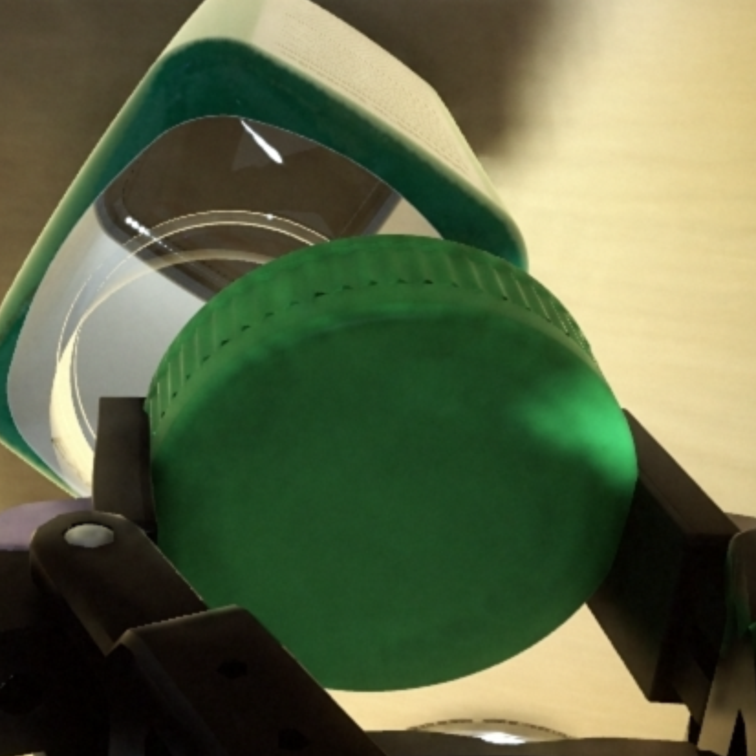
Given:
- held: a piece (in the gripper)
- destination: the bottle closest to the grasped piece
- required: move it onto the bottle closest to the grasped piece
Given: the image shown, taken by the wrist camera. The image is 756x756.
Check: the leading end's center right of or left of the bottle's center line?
Right

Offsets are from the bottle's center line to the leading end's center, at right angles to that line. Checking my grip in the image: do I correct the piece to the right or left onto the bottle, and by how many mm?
Left, 20 mm

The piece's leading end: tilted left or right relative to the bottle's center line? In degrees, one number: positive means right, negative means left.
-6.8

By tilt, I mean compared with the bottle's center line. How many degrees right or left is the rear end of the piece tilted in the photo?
6.8° right.

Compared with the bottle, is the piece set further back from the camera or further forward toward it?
Further forward

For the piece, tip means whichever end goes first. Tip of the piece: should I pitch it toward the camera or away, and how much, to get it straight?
Away, 10.2°
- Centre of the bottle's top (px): [226, 383]
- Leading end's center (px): [366, 440]
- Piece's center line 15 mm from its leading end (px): [384, 510]
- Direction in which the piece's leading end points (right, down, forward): [0.04, -0.53, 0.85]
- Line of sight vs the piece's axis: 35.7 deg
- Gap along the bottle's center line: 34 mm
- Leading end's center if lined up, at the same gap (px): [209, 477]
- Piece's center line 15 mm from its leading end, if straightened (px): [371, 491]
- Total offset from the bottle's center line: 21 mm
